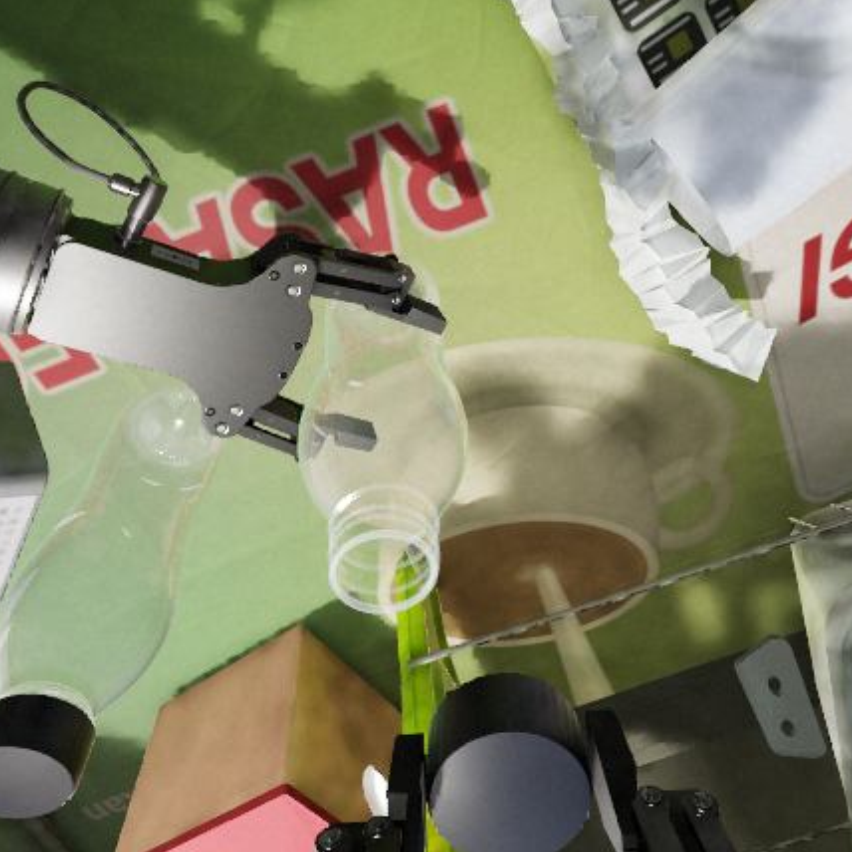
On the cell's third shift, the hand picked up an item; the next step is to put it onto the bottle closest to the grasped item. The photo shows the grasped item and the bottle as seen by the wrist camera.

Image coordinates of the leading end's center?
(504, 739)
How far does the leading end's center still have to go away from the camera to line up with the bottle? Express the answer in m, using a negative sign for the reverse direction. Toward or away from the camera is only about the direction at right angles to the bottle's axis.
-0.0189
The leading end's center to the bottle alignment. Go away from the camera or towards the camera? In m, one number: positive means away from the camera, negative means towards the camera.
-0.0189
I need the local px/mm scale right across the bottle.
3.3
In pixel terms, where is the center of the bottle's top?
(384, 575)
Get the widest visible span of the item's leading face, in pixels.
153
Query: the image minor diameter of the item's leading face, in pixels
129
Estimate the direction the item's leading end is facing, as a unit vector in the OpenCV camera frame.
[-0.02, -0.20, 0.98]
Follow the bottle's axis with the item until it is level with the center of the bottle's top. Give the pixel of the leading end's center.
(482, 608)
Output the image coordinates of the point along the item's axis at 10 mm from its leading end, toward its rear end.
(507, 772)
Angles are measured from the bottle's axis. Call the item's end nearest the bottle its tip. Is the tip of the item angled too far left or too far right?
Too far right
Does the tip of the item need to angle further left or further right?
Further left
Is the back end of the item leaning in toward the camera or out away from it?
toward
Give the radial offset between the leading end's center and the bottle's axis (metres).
0.0348
